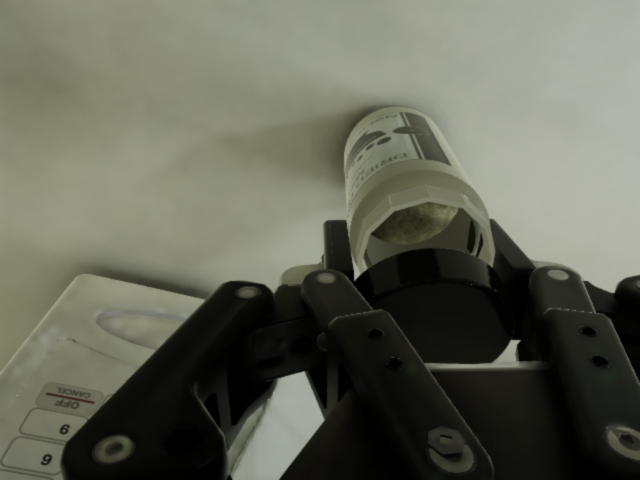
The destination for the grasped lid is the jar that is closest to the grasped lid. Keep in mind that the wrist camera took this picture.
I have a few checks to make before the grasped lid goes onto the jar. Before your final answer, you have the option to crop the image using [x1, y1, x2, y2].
[260, 150, 530, 420]
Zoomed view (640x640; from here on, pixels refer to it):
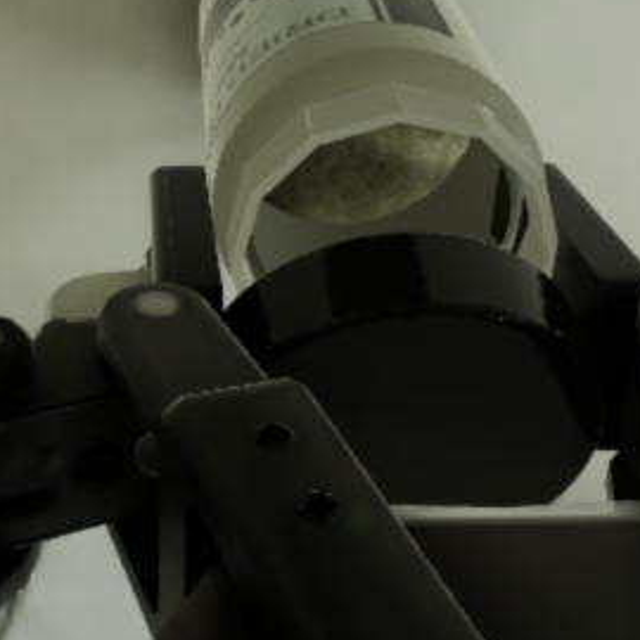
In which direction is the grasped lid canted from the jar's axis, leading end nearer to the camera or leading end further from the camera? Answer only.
nearer
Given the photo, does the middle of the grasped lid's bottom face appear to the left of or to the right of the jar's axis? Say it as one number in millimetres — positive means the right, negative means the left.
-4.5
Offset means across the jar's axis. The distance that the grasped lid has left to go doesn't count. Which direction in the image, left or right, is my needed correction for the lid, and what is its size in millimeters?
Right, 4.5 mm
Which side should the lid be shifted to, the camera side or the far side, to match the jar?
The camera side, 10.3 mm.
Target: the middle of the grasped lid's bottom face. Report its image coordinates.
(384, 370)
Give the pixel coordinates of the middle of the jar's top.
(393, 261)
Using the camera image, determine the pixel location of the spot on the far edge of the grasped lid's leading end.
(418, 479)
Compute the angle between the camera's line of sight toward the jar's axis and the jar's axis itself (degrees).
32 deg
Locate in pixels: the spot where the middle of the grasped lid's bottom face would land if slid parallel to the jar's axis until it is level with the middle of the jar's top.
(376, 340)
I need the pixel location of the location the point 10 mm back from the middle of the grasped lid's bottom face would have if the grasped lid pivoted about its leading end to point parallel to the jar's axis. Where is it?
(398, 423)
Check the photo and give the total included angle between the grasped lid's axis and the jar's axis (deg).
13 deg
